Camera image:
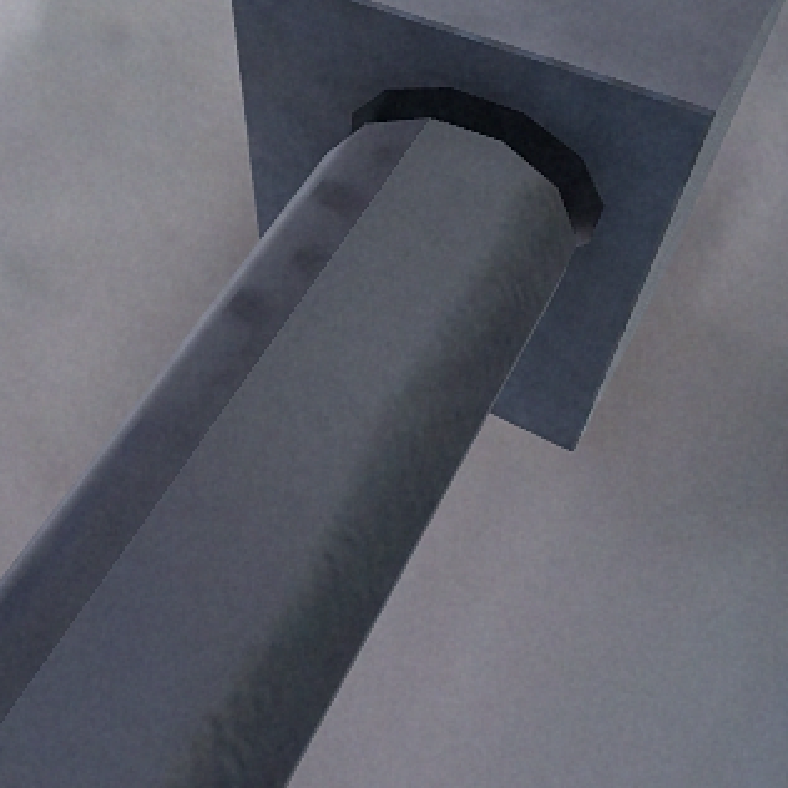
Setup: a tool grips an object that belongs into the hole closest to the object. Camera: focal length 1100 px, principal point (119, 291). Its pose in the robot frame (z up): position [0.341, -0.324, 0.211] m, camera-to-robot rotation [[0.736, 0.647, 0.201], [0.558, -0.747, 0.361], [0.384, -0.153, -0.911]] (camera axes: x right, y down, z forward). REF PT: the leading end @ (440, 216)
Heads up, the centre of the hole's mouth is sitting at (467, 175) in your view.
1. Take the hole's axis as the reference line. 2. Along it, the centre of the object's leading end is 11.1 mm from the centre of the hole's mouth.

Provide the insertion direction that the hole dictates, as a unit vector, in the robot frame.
[0.00, 1.00, 0.00]

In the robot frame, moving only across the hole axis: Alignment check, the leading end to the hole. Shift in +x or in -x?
+x

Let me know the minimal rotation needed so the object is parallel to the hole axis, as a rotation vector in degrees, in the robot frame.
[10, 0, 5]

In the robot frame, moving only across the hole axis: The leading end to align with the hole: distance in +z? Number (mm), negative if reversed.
-3

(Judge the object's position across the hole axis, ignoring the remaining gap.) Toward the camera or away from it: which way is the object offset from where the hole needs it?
Toward

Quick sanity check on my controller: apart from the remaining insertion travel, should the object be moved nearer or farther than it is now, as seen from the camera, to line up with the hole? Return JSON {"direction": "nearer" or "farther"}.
{"direction": "farther"}

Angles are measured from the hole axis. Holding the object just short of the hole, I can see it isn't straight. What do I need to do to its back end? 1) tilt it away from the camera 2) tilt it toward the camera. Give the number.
1

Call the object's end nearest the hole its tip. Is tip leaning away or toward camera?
away

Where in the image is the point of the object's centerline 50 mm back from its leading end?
(281, 467)

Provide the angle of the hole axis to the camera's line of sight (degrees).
54 degrees

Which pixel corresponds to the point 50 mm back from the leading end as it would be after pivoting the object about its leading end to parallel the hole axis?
(265, 495)

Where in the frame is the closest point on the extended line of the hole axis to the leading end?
(434, 228)

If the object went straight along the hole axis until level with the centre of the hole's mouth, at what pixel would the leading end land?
(474, 162)
